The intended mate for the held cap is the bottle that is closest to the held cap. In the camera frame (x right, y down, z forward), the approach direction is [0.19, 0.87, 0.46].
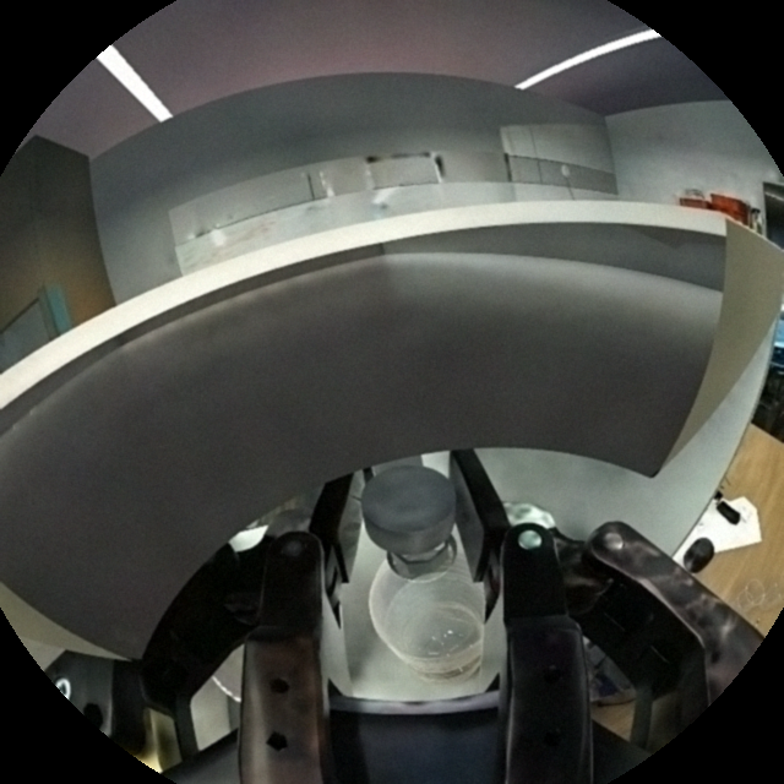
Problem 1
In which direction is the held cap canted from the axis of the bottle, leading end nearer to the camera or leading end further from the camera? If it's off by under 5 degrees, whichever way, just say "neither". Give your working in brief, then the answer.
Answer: If it were straight, the held cap would be seen about 39° from end-on
It's seen about 40° from end-on
Its top leans 40 - 39 = 1° further from the camera, so its leading end points nearer to the camera
=> neither

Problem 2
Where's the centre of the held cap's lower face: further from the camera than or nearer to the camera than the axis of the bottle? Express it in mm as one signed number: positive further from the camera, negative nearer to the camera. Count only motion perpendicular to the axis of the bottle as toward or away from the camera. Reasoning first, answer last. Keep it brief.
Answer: Leading end at (409, 519), bottle at (418, 539)
Gap along the axis ≈ 19.6 mm
Pushed straight on, it lands at (417, 551)
Its miss has a component of 11.4 px nearer to the camera
Scale that way ≈ 2.22 px/mm
Offset = 11.4 / 2.22 = 5.1 mm
=> -5.1
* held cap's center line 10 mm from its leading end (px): (408, 497)
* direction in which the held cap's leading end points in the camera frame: [0.08, 0.90, 0.44]
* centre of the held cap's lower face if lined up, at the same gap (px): (411, 506)
